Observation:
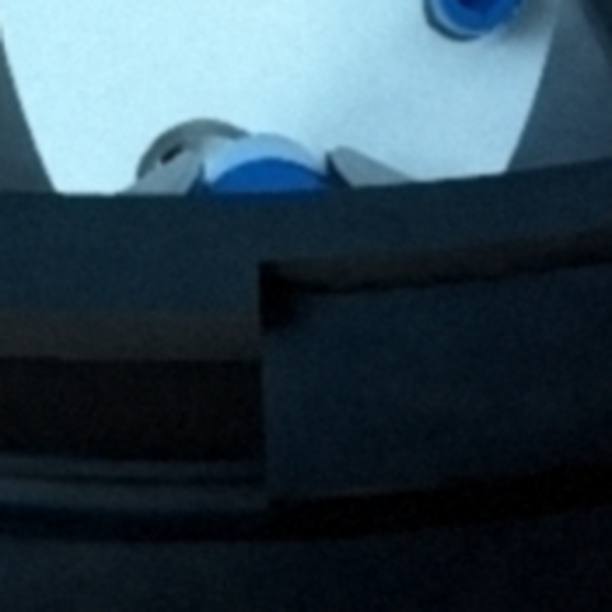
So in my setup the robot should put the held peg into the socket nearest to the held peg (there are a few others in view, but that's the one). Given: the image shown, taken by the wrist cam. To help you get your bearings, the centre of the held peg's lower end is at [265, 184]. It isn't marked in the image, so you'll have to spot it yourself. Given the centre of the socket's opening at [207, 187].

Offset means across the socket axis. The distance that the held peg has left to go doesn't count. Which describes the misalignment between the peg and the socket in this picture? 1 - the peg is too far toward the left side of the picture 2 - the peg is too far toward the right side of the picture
2
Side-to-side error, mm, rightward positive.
8.6 mm
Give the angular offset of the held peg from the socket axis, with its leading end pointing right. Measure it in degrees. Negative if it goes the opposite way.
0
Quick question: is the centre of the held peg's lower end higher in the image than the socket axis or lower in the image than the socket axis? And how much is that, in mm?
Higher, 1.0 mm
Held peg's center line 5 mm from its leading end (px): [265, 188]
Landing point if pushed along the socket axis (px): [265, 181]
